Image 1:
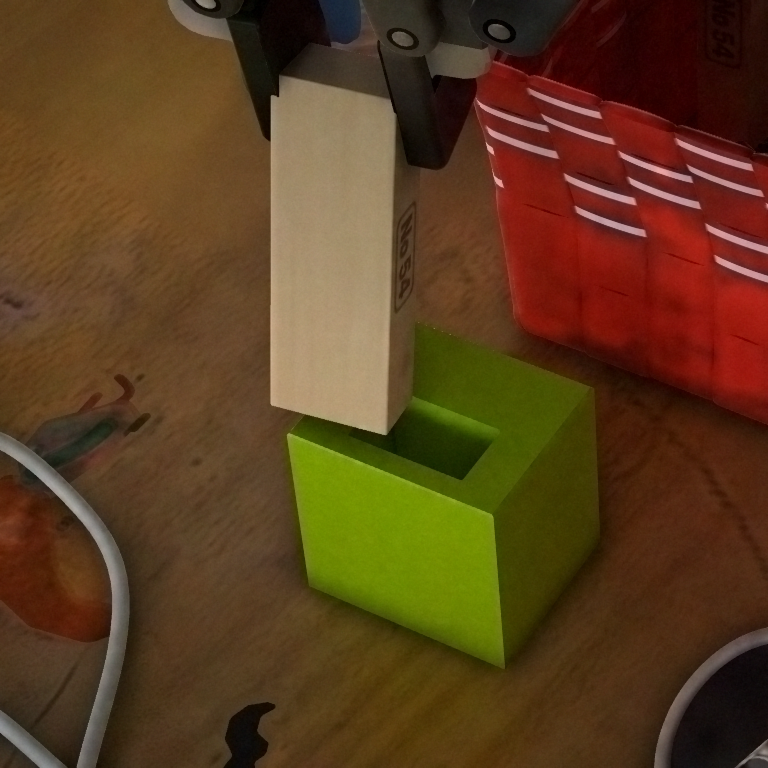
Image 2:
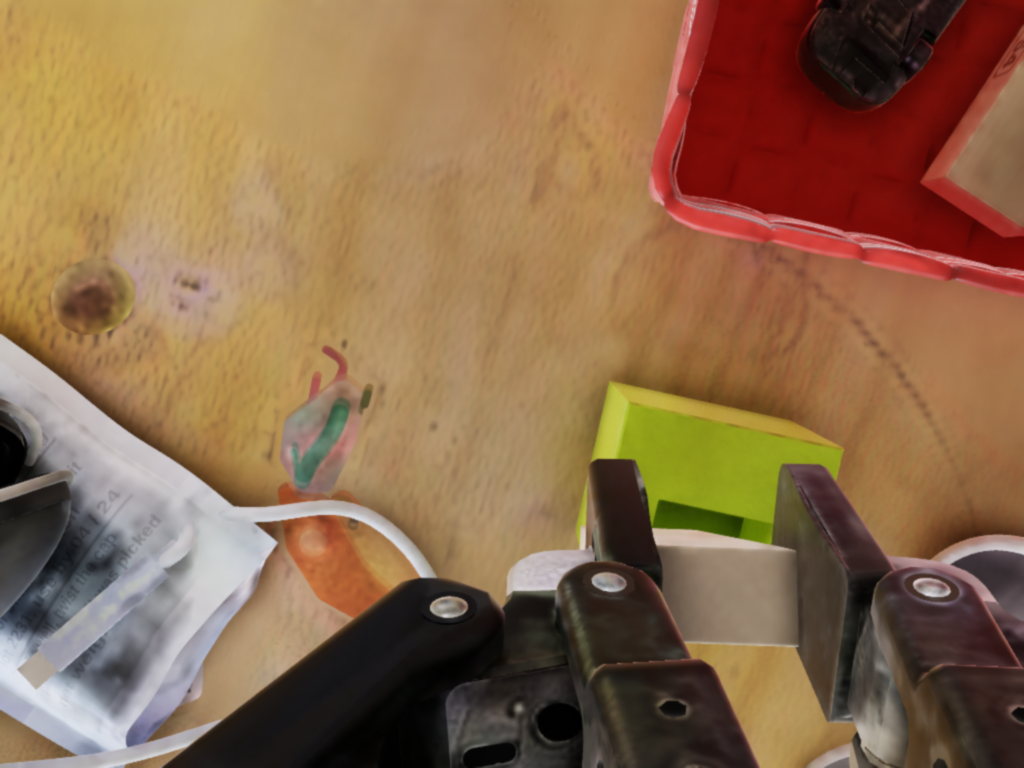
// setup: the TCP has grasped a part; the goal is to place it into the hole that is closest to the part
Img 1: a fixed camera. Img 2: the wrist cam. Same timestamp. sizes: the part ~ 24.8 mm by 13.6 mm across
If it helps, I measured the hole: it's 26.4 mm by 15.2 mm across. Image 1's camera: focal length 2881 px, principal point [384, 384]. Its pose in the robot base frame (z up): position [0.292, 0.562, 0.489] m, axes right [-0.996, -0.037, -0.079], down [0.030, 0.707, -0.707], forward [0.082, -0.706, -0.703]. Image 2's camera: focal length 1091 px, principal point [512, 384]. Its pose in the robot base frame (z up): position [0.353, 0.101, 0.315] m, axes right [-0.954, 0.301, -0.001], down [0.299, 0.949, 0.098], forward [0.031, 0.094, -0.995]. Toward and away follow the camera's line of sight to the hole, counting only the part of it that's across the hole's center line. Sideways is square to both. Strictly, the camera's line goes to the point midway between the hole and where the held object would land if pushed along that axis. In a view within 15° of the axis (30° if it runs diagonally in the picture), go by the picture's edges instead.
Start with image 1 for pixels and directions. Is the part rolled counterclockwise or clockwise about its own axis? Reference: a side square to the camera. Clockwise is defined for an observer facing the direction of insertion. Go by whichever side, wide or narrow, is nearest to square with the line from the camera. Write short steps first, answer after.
Across its leading end, its midline runs from [283, 387] to [400, 417]
Square to the camera, that would run from [278, 401] to [404, 403]
So it's rolled about 22° clockwise
Final answer: clockwise

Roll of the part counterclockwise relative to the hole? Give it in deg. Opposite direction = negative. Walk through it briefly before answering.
Across its leading end, its midline runs from [283, 387] to [400, 417]
Matched to the hole, that would run from [289, 382] to [395, 423]
So it's rolled about 10° counterclockwise
Final answer: 10

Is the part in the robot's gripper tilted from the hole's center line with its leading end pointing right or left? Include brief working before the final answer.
Leading end at [341, 402]
50 mm back along its center line: [345, 184]
If it were straight, that would be at [317, 211]
The difference has a component of 30.7 px right
At about 5.4 px/mm, that's 30.7 / 5.4 = 5.7 mm
Its tail end leans asin(5.7 / 50) = 7° that way, so its leading end points left
Final answer: left

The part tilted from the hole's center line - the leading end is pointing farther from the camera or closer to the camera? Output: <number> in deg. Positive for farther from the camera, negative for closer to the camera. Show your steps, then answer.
If it were straight, the part would be seen about 45° from end-on
It's seen about 54° from end-on
Its tail end leans 54 - 45 = 9° farther from the camera, so its leading end points closer to the camera
Final answer: -9

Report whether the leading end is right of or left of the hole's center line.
left

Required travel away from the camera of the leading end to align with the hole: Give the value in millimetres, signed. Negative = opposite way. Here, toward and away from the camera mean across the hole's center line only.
-5.1

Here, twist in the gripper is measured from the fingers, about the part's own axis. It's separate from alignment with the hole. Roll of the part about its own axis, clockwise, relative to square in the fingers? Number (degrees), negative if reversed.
1
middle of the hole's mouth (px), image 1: [424, 432]
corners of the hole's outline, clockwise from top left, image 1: [387, 386], [501, 430], [461, 480], [347, 435]
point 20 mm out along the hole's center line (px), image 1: [417, 360]
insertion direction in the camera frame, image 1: [0.08, 0.71, 0.70]
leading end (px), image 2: [637, 560]
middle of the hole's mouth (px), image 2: [710, 545]
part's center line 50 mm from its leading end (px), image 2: [684, 580]
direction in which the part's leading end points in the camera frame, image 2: [-0.04, 0.09, 0.99]
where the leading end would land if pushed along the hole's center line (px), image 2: [634, 553]
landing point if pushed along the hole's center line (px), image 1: [344, 423]

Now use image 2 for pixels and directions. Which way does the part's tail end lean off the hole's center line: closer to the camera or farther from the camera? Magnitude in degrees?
closer, 8 deg

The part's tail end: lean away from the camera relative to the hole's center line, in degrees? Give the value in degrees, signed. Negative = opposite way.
-8
